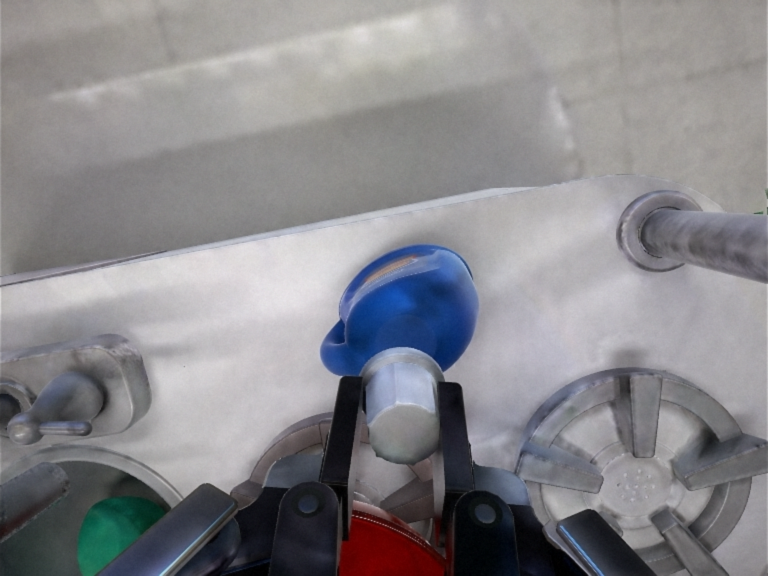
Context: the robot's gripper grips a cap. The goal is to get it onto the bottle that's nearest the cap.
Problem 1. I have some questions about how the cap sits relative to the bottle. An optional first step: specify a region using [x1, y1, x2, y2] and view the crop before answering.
[330, 260, 510, 440]
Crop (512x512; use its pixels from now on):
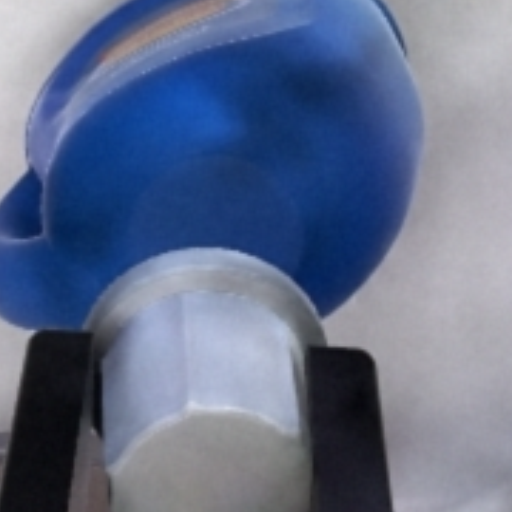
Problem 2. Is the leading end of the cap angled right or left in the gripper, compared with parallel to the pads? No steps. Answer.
Left
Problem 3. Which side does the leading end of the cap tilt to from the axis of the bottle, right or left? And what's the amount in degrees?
Left, 6°
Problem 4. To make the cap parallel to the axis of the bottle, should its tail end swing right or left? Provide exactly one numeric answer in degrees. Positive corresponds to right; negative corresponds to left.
-6
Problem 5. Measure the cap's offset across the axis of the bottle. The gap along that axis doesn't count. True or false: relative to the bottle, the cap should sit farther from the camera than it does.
False
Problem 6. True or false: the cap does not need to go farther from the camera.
True
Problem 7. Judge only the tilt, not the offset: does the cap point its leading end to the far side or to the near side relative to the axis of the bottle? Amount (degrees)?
Near side, 10°
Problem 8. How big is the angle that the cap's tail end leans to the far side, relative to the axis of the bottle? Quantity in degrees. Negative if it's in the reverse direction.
10
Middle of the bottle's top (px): (212, 239)
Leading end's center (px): (202, 355)
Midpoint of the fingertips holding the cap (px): (196, 406)
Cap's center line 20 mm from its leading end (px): (212, 473)
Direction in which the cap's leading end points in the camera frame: [-0.02, -0.36, 0.93]
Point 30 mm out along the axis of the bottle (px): (205, 322)
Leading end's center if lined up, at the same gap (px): (203, 341)
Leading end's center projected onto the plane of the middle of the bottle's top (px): (211, 251)
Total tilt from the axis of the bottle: 11°
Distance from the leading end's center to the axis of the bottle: 1.6 mm
